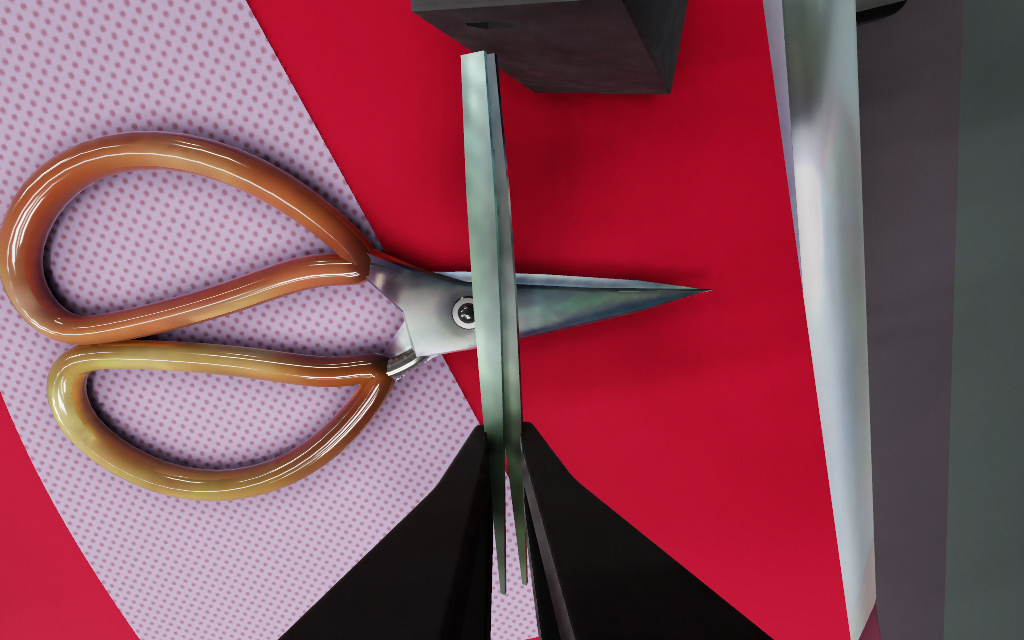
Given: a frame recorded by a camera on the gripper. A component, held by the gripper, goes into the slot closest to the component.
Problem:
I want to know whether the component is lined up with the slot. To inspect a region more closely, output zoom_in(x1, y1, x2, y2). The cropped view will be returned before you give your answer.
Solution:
zoom_in(320, 0, 610, 290)
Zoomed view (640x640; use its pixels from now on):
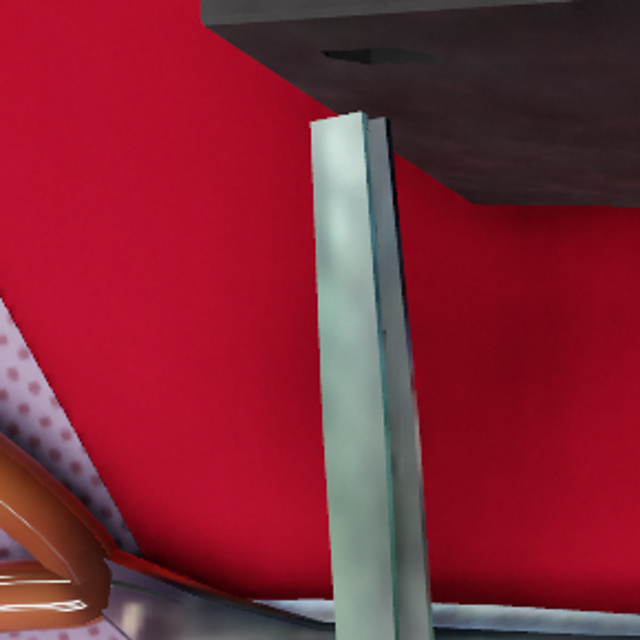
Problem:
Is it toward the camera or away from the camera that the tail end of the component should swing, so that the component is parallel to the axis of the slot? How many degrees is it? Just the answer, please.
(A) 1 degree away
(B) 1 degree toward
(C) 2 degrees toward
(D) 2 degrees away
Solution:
D
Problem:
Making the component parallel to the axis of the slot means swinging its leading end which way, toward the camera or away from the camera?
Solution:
Toward
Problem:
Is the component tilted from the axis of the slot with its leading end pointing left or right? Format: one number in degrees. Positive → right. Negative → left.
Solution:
-9
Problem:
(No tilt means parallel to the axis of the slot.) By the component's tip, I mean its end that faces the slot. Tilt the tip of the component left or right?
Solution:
Right
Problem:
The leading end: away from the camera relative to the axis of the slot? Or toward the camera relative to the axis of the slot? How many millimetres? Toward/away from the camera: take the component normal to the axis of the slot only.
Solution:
Toward, 0.2 mm
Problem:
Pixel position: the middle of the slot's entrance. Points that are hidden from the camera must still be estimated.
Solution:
[381, 56]
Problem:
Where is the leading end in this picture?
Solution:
[349, 117]
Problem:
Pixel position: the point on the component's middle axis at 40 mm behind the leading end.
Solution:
[380, 583]
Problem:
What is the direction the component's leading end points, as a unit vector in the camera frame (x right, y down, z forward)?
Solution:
[-0.06, -0.97, -0.24]
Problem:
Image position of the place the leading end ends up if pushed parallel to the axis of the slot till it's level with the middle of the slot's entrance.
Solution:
[355, 51]
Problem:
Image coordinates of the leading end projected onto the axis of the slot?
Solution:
[375, 121]
